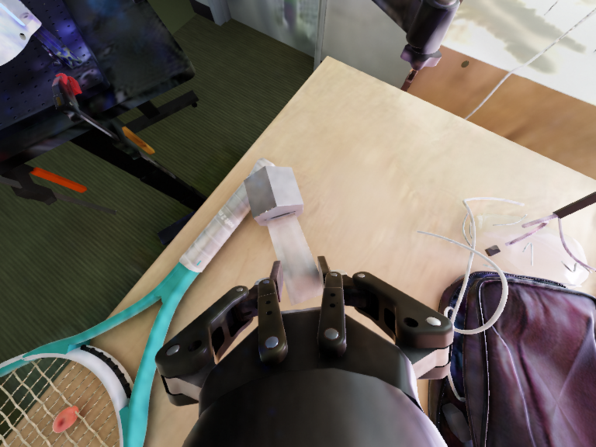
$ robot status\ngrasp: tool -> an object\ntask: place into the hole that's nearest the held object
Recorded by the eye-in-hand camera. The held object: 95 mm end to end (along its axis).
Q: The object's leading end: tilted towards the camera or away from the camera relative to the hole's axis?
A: away
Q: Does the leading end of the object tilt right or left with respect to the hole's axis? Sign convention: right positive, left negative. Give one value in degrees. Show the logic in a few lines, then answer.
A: Leading end at [280, 217]
50 mm back along its center line: [294, 255]
If it were straight, that would be at [292, 258]
The difference has a component of 2.3 px right
At about 0.92 px/mm, that's 2.3 / 0.92 = 2.5 mm
Its tail end leans asin(2.5 / 50) = 3° that way, so its leading end points left
Answer: -3
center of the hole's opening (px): [280, 215]
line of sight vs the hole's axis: 72°
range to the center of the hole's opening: 21.3 cm
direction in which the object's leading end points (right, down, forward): [-0.33, -0.82, 0.47]
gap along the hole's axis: 2.5 mm
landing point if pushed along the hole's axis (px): [280, 215]
